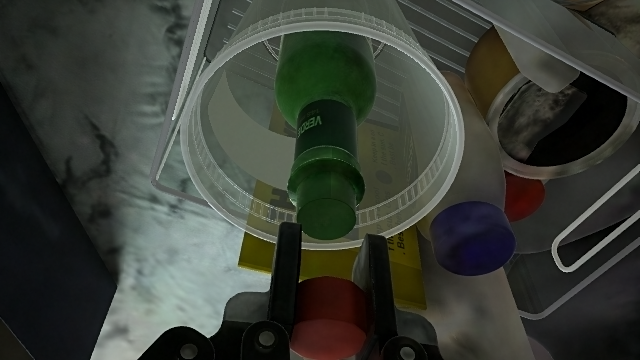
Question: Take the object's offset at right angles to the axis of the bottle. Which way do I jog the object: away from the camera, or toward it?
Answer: toward
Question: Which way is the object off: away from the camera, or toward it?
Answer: away
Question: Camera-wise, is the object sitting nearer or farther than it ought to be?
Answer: farther
